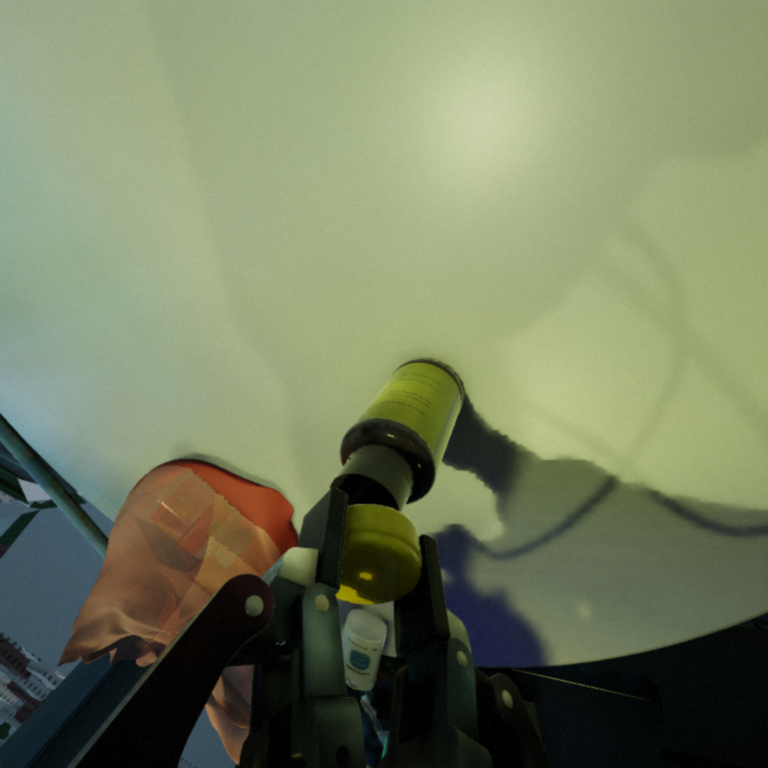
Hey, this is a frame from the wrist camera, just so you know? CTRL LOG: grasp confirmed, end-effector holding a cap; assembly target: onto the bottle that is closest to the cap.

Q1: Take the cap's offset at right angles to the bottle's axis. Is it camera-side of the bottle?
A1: No.

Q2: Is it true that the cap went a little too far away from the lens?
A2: Yes

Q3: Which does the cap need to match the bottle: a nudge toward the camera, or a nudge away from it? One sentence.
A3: It needs a nudge toward the camera.

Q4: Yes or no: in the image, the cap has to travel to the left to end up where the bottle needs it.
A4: Yes

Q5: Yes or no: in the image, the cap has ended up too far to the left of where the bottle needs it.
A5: No

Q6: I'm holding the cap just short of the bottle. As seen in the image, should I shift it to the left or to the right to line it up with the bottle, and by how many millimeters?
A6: To the left, 8.3 mm

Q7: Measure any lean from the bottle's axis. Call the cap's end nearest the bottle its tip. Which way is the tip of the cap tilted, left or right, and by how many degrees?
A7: Left, 19 degrees

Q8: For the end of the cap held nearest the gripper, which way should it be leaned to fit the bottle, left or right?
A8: left
